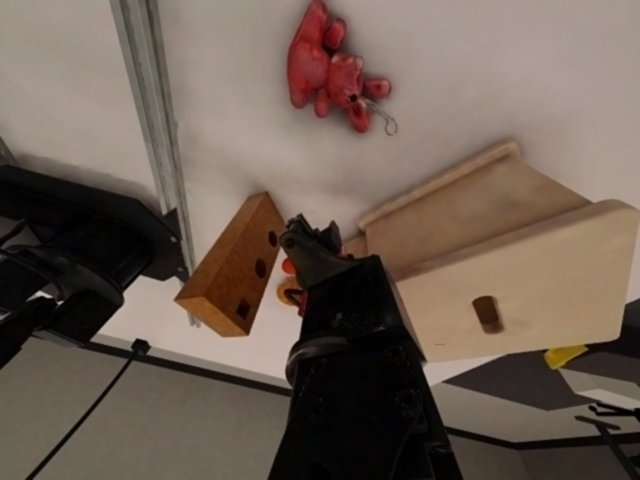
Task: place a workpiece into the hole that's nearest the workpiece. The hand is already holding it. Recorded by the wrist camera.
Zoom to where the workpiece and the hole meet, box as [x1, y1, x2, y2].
[220, 220, 320, 320]
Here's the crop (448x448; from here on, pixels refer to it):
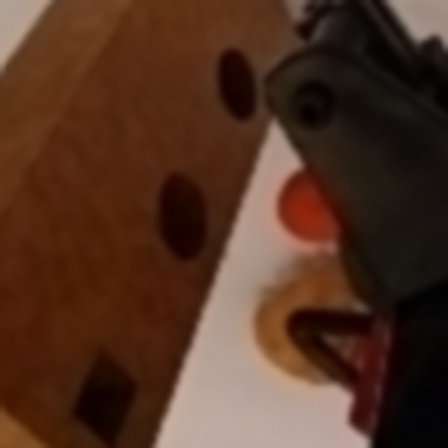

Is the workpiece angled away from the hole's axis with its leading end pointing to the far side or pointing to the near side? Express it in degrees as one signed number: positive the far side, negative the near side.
0

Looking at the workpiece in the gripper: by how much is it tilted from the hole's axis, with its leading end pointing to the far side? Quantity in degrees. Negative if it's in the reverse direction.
0

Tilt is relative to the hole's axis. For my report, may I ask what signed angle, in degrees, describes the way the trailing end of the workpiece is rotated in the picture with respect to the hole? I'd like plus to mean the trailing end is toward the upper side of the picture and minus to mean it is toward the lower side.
+9°

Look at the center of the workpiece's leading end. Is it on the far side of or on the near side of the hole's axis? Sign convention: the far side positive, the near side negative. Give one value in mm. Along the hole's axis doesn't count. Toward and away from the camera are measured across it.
-2
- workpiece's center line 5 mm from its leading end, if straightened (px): (303,213)
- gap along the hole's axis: 25 mm
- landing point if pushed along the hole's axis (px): (178,232)
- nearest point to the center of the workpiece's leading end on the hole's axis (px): (284,199)
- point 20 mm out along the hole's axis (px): (264,203)
